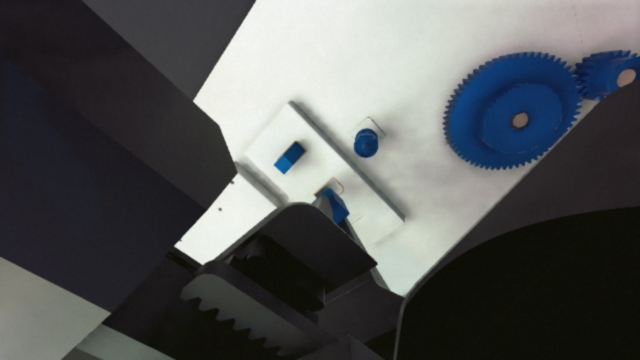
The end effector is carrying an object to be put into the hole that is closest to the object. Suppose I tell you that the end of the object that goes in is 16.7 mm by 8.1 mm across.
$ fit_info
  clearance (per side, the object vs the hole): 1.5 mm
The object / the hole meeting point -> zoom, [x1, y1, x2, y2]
[280, 150, 380, 250]
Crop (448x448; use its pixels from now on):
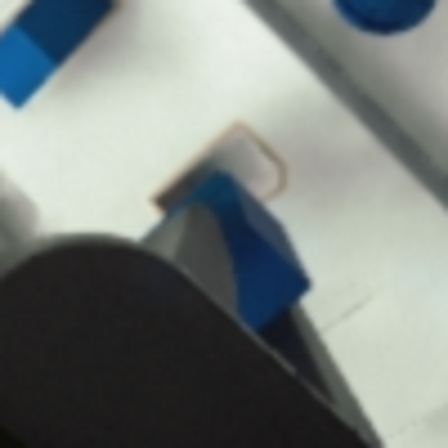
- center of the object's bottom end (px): (194, 223)
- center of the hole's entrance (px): (220, 190)
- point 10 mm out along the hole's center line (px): (210, 221)
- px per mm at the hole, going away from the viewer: 5.5
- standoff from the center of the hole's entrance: 14 mm
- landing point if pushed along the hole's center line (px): (208, 180)
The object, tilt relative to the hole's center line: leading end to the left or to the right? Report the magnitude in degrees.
left, 14°
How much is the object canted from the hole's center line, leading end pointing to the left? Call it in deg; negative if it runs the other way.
+14
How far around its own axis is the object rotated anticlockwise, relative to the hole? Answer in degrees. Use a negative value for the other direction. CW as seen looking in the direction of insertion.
-2
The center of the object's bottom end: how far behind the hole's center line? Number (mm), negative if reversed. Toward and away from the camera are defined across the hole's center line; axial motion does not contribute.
-1
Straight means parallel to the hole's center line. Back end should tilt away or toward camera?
away
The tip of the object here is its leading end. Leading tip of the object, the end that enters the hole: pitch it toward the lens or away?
Toward the lens
